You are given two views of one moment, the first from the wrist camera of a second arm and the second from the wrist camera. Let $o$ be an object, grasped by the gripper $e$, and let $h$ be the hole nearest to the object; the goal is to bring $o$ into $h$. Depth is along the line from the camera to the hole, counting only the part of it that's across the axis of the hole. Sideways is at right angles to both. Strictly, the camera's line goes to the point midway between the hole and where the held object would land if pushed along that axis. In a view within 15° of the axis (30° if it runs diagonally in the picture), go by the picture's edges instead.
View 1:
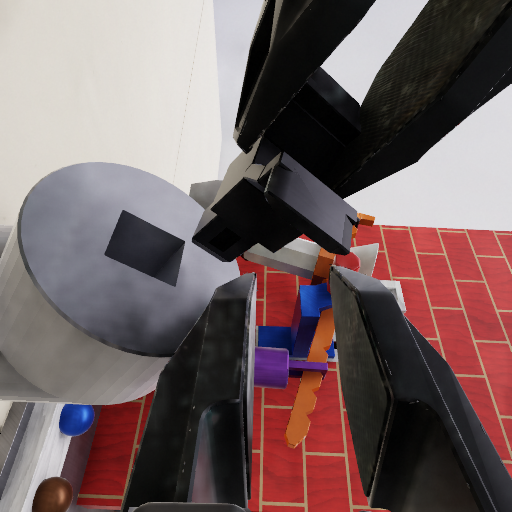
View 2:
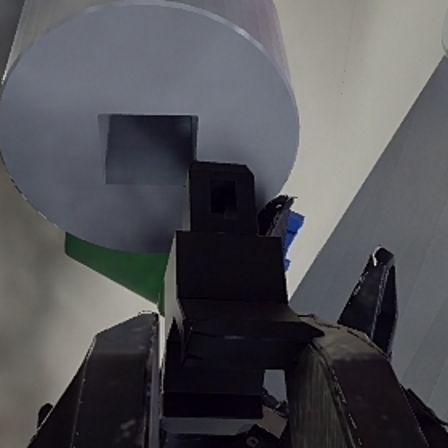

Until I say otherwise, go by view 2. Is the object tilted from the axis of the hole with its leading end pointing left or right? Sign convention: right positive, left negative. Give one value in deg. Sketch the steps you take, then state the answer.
Leading end at [216, 175]
30 mm back along its center line: [223, 317]
If it were straight, that would be at [224, 298]
The difference has a component of 0.5 px right
At about 6.09 px/mm, that's 0.5 / 6.09 = 0.1 mm
Its tail end leans asin(0.1 / 30) = 0° that way
=> 0
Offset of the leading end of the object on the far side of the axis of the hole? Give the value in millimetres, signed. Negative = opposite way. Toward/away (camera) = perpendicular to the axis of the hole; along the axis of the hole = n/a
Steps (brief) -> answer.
View 2: leading end at [216, 175], hole at [148, 151]
View 1: leading end at [211, 241], hole at [148, 247]
Let g be the gap along the axis, d the offset away from view 2's camera, and s the offset to the right in view 2
s ≈ 13.1 mm
In view 2 it looks 3.8 mm out along the axis: 0.61 g + 0.79 d - 0.06 s = 3.8
In view 1 it looks 11.1 mm out along the axis: 0.71 g - 0.67 d + 0.21 s = 11.1
Solving: g = 10.0 mm, d = -1.9 mm
=> -1.9
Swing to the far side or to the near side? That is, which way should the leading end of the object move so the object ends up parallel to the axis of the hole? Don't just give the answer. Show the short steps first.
Leading end at [216, 175]
30 mm back along its center line: [223, 317]
If it were straight, that would be at [224, 298]
The difference has a component of 22.4 px to the far side
At about 3.8 px/mm, that's 22.4 / 3.8 = 5.9 mm
Its tail end leans asin(5.9 / 30) = 11° that way, so its leading end points to the near side
=> Far side
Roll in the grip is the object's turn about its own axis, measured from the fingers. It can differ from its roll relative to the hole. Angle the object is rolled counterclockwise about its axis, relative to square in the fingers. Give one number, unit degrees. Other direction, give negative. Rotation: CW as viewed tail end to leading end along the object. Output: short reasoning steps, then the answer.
Across its leading end, its midline runs from [187, 173] to [244, 177]
Square in the fingers, that would run from [186, 175] to [245, 175]
So it's rolled about 7° clockwise
=> -7
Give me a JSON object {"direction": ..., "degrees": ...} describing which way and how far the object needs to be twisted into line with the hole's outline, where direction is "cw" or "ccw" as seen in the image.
{"direction": "ccw", "degrees": 6}
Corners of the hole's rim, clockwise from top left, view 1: [122, 209], [185, 241], [175, 287], [103, 255]
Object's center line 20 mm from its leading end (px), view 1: [255, 204]
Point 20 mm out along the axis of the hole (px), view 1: [186, 199]
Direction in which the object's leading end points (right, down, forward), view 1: [-0.59, 0.40, 0.70]
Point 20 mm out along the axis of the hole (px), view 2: [146, 221]
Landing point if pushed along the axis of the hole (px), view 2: [213, 142]
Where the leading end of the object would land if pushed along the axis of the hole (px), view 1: [192, 261]
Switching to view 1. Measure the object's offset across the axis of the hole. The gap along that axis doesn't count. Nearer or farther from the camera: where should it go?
nearer
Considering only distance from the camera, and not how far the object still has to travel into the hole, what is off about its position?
It is too far from the camera
